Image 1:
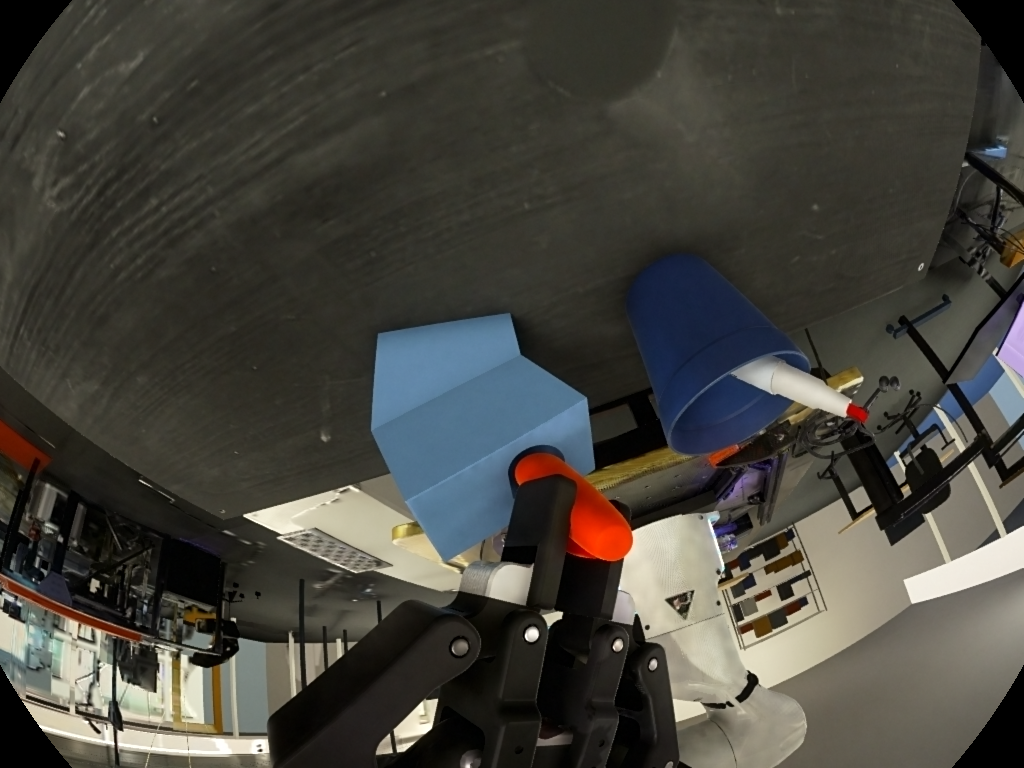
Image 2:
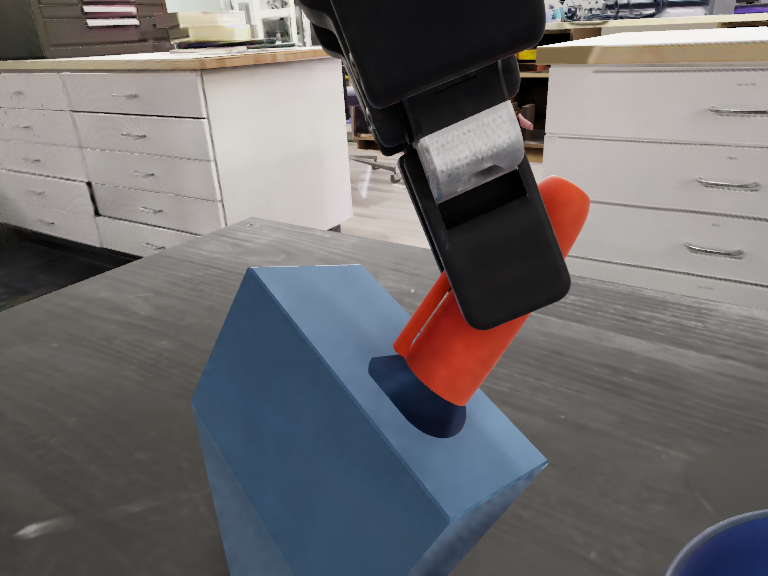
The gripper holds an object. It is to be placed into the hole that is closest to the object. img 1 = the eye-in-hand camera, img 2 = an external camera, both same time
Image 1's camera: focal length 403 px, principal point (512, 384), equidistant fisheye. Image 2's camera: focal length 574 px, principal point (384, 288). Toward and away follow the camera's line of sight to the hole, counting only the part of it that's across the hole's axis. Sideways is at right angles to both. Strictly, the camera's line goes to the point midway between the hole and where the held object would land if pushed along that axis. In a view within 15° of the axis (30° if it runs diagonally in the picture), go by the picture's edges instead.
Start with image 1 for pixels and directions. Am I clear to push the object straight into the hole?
No. Tilt the object's back end 19° away from the viewer, pivoting on its leading end. Then guide it straight in.

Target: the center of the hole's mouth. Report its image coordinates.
(536, 470)

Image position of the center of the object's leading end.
(541, 476)

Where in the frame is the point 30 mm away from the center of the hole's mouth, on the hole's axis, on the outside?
(586, 519)

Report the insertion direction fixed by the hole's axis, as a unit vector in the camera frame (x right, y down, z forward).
[-0.51, -0.39, 0.77]

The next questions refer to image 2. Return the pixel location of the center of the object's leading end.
(431, 377)

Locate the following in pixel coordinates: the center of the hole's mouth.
(423, 390)

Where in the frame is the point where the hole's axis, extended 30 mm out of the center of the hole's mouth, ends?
(493, 288)

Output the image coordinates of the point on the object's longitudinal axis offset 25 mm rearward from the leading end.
(496, 286)

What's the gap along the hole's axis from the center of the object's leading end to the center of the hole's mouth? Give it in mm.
4 mm

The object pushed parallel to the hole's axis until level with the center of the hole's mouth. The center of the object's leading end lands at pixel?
(423, 389)

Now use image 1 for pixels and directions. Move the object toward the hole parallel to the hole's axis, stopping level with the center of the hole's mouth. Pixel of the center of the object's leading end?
(535, 470)
